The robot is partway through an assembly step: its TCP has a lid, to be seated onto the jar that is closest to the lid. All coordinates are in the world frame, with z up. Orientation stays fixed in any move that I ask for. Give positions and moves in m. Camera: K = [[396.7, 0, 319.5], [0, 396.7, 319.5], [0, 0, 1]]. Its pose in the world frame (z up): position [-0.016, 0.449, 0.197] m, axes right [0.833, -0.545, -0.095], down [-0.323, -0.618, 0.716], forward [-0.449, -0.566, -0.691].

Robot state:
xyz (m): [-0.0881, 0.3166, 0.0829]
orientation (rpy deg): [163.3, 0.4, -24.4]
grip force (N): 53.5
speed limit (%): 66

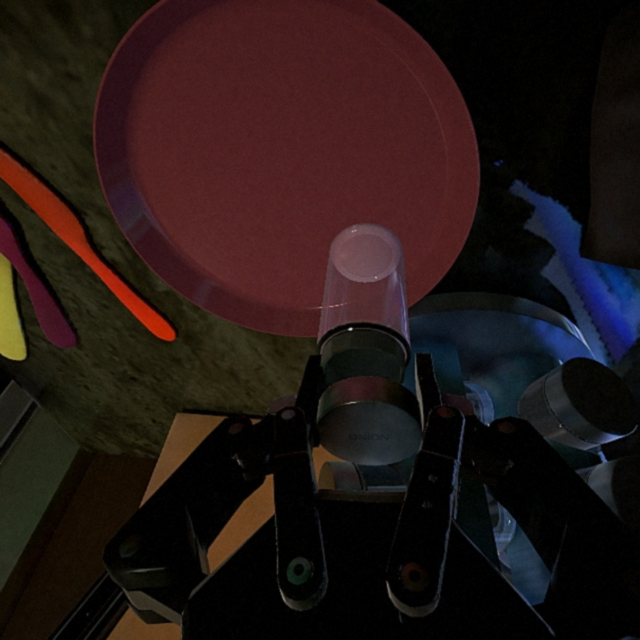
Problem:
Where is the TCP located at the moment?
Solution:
[-0.0881, 0.3166, 0.0829]
